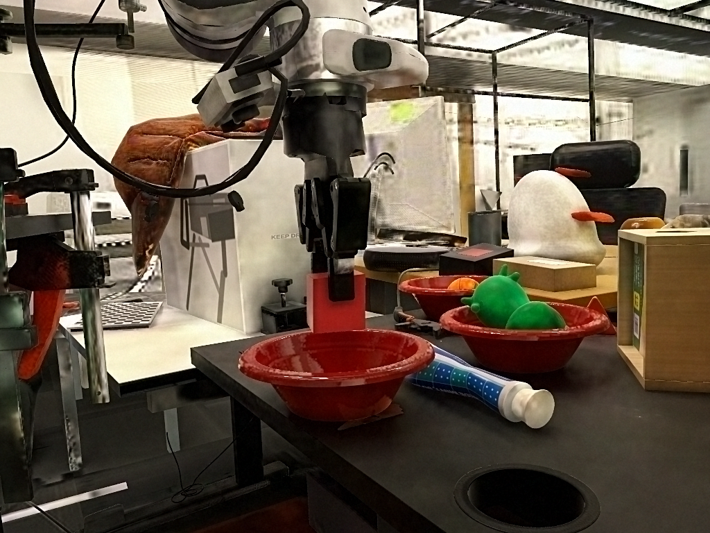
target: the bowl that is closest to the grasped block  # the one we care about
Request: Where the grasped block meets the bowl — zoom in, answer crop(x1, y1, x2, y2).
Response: crop(180, 170, 480, 470)
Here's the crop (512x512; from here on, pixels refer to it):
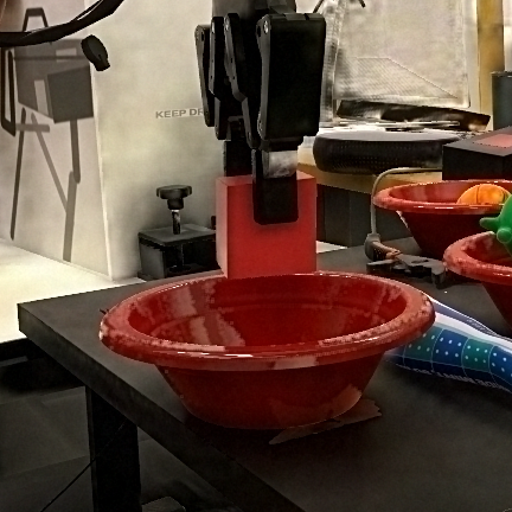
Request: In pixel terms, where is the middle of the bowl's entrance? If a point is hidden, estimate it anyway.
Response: [268, 304]
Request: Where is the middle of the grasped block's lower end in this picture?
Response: [264, 266]
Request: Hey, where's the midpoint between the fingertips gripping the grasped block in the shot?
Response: [260, 218]
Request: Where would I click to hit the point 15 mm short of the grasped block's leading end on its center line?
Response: [263, 239]
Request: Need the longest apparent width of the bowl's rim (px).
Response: 280
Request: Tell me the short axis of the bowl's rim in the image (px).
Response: 71
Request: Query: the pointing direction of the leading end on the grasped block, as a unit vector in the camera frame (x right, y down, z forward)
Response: [0.04, 0.99, 0.11]
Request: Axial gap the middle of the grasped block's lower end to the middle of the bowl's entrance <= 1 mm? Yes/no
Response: No
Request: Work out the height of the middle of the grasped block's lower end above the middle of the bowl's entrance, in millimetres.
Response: 20.5
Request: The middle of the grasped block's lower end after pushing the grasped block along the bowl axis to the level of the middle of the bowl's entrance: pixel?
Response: [266, 304]
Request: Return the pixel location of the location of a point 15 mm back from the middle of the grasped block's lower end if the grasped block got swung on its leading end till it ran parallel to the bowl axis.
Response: [263, 239]
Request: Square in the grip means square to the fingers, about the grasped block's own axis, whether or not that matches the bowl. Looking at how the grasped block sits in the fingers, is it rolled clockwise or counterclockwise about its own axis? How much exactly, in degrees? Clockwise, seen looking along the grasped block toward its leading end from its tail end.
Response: 8° clockwise
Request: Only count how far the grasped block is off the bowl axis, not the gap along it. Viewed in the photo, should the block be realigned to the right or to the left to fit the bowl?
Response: Right
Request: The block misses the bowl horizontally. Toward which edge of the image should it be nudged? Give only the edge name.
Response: right
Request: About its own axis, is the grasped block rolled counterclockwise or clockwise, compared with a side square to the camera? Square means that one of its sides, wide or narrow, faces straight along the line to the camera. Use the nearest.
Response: Counterclockwise
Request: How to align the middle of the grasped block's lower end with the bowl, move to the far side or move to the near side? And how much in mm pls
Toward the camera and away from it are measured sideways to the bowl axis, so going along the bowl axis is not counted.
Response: Unclear from this view: probably between 9.0 mm to the near side and 2.0 mm to the far side. I'd look again from closer, or from another side.
